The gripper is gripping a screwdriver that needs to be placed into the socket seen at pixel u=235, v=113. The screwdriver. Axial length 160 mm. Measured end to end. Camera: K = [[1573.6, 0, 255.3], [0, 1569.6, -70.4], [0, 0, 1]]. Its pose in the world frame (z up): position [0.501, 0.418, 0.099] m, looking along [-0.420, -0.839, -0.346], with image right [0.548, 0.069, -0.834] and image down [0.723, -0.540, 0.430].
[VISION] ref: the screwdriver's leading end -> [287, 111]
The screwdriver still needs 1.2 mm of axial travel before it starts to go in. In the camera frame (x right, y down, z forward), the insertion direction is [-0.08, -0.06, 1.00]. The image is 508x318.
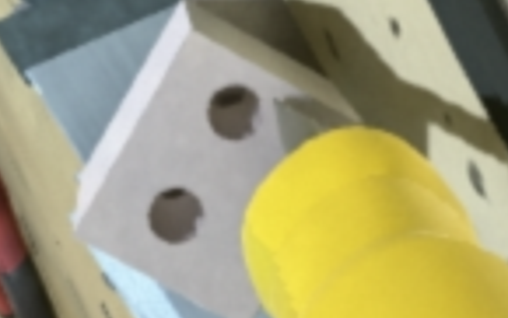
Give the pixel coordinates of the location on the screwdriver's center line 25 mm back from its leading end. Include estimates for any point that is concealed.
[317, 167]
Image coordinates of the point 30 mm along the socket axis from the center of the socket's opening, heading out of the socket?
[250, 153]
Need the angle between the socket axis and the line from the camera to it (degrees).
11
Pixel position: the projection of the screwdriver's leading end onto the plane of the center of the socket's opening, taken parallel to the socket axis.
[286, 110]
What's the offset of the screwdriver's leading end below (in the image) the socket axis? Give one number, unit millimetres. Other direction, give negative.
0
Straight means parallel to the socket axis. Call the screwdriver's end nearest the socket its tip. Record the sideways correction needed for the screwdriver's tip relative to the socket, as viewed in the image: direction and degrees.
Right, 4°
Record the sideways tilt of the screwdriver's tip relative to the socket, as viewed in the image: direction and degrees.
Left, 4°
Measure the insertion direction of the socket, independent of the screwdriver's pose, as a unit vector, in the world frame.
[-0.50, -0.81, -0.31]
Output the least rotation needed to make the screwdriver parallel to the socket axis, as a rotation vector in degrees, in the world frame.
[-1, -2, 8]
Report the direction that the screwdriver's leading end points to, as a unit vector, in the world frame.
[-0.62, -0.72, -0.30]
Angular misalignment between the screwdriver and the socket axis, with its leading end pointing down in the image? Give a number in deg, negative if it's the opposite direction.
-7
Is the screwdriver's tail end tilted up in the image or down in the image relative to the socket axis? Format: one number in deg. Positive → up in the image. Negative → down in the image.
-7
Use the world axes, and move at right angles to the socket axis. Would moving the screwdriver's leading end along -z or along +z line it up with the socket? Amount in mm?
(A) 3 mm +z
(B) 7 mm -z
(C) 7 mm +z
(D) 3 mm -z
C
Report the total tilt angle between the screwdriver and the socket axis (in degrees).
8
